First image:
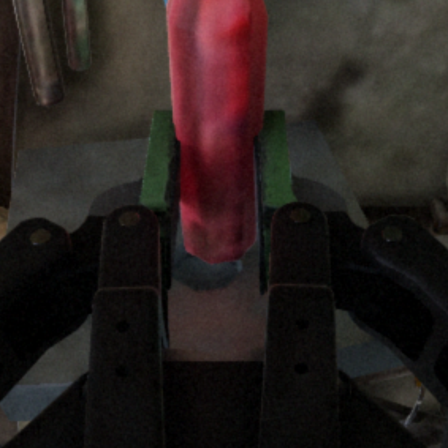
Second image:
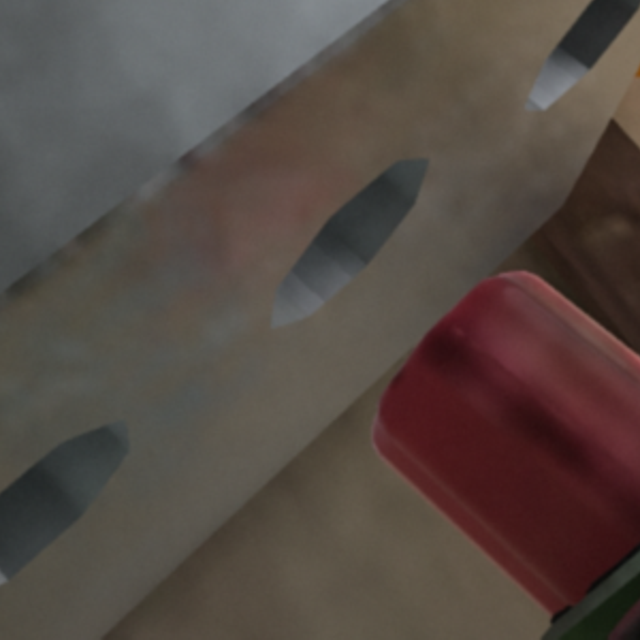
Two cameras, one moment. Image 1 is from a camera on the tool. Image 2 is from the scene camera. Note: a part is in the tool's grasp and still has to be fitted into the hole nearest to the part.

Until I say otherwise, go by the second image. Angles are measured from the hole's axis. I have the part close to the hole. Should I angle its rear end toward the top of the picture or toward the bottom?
Bottom
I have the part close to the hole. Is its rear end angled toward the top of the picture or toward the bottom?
Top
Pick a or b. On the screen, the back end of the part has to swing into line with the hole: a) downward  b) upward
a
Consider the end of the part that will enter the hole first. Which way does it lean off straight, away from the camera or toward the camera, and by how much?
Away from the camera, 2°
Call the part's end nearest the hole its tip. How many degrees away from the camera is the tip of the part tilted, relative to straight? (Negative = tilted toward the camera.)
2°
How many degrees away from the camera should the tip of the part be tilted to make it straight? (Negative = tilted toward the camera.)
-2°
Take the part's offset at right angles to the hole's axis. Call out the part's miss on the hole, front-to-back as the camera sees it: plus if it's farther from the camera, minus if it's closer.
-5.4 mm
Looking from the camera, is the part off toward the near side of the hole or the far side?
Near side
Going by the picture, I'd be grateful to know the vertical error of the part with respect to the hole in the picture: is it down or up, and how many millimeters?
Down, 2.1 mm
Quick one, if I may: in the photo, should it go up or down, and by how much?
Up, 2.1 mm
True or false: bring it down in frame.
False
